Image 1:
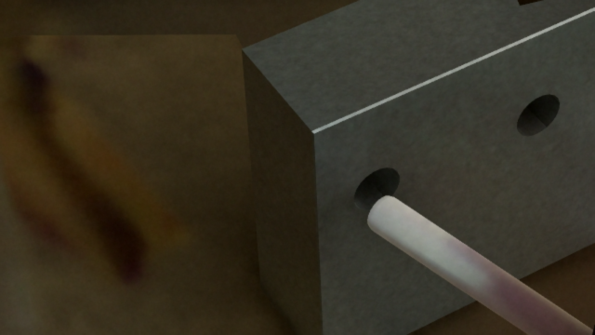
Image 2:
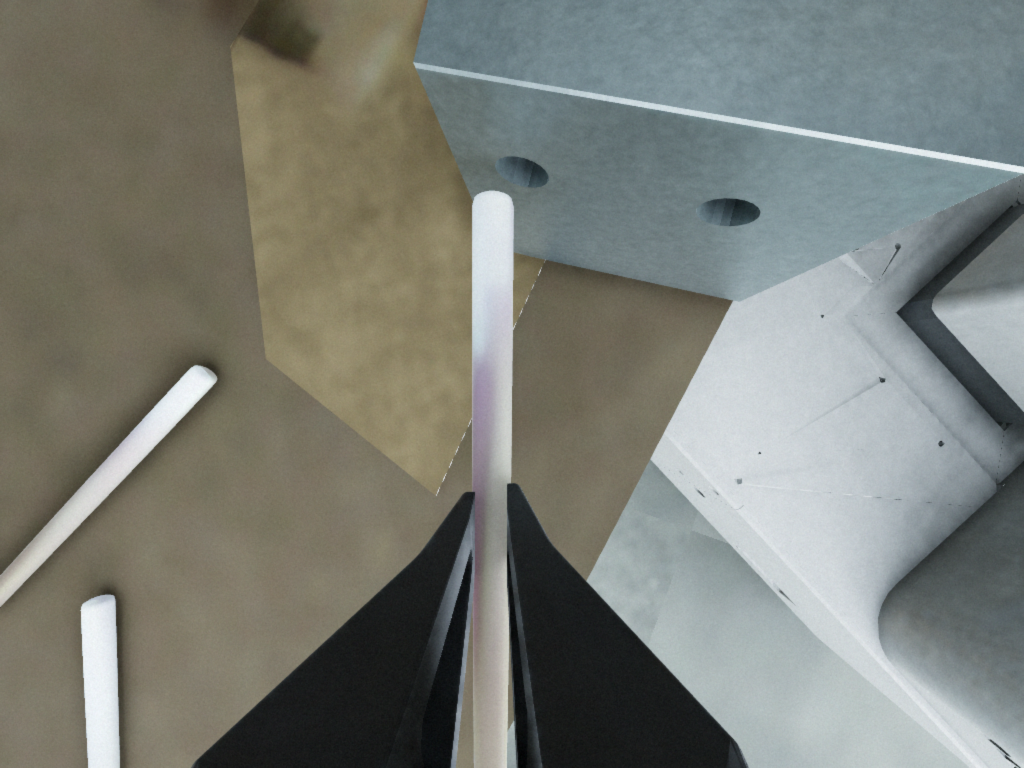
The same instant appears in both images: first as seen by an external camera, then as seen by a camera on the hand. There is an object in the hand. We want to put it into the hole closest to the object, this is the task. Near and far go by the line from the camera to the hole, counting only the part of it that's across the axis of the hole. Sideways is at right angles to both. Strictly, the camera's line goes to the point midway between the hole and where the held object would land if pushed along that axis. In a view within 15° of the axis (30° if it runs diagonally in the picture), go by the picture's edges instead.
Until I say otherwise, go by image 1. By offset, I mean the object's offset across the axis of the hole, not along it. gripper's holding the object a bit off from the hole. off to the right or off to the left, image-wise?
to the left

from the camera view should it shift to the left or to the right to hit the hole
to the right

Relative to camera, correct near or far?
Far

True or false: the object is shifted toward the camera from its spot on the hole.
True

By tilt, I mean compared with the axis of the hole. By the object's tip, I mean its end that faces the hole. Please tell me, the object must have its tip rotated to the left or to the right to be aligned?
To the right.

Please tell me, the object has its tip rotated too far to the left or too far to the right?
Too far to the left.
